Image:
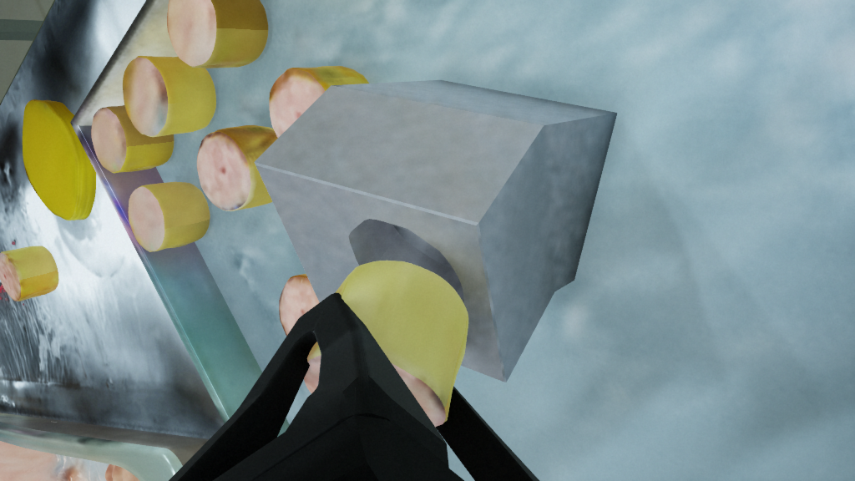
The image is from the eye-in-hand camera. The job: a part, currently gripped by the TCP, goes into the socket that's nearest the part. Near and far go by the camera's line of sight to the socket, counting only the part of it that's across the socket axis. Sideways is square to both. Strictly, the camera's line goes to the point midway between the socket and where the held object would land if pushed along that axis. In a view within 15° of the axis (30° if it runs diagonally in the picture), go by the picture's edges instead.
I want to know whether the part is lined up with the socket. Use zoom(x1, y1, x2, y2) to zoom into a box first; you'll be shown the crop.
zoom(260, 161, 580, 481)
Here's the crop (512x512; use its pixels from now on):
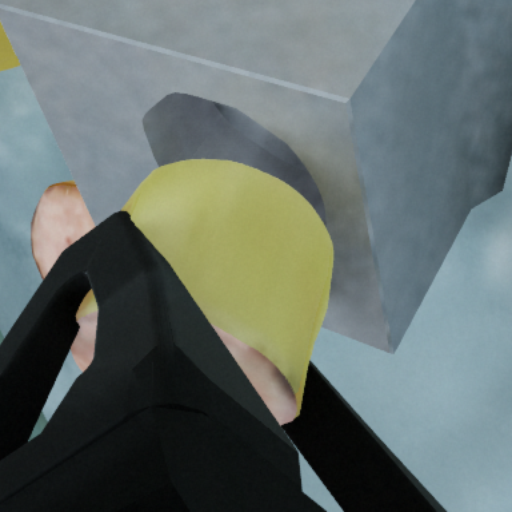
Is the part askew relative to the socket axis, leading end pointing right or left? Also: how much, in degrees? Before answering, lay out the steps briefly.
Leading end at x=237, y=217
10 mm back along its center line: x=221, y=263
If it were straight, that would be at x=207, y=261
The difference has a component of 12.6 px right
At about 5.94 px/mm, that's 12.6 / 5.94 = 2.1 mm
Its rear end leans asin(2.1 / 10) = 12° that way, so its leading end points left
Answer: 12 degrees left
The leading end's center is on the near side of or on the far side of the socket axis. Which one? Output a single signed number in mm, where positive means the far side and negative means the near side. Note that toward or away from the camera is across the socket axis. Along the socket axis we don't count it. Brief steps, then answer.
Leading end at x=237, y=217, socket at x=235, y=174
Gap along the axis ≈ 10.4 mm
Pushed straight in, it lands at x=266, y=175
Its miss has a component of 18.0 px to the near side
Scale that way ≈ 2.77 px/mm
Offset = 18.0 / 2.77 = 6.5 mm
Answer: -6.5
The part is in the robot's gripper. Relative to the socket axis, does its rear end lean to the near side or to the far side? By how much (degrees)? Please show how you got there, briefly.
Leading end at x=237, y=217
10 mm back along its center line: x=221, y=263
If it were straight, that would be at x=207, y=261
The difference has a component of 3.7 px to the near side
At about 2.56 px/mm, that's 3.7 / 2.56 = 1.4 mm
Its rear end leans asin(1.4 / 10) = 8° that way, so its leading end points to the far side
Answer: 8 degrees to the near side
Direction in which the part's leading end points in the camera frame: [0.26, -0.72, 0.65]
